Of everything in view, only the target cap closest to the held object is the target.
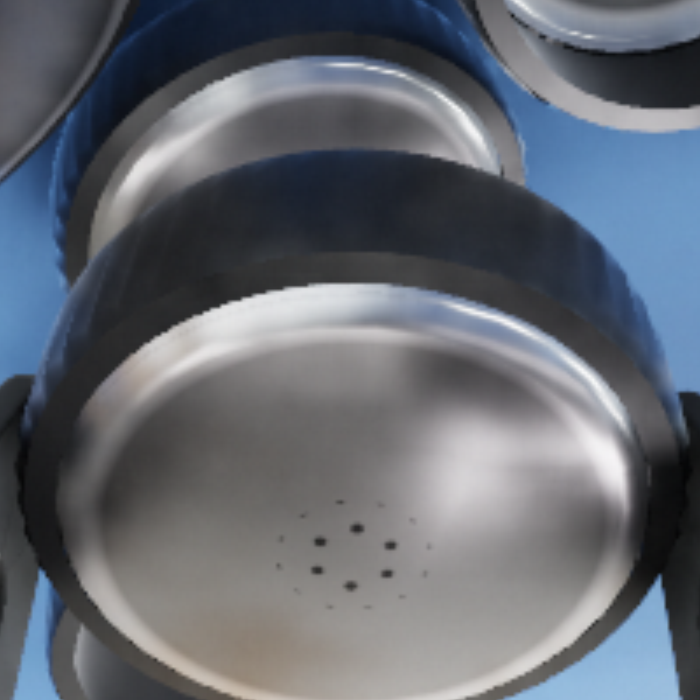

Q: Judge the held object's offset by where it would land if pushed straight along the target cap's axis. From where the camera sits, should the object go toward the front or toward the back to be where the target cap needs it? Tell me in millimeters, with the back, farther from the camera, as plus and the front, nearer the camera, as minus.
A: +3 mm
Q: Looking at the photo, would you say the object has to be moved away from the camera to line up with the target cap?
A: Yes
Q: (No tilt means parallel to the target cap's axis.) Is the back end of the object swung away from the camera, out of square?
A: No
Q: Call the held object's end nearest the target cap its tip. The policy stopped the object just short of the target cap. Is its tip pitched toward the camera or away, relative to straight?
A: Its tip is pitched away from the camera.
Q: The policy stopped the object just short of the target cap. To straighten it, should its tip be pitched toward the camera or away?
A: Its tip should be pitched toward the camera.
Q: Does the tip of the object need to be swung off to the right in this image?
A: No.
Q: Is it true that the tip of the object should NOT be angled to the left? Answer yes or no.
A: no
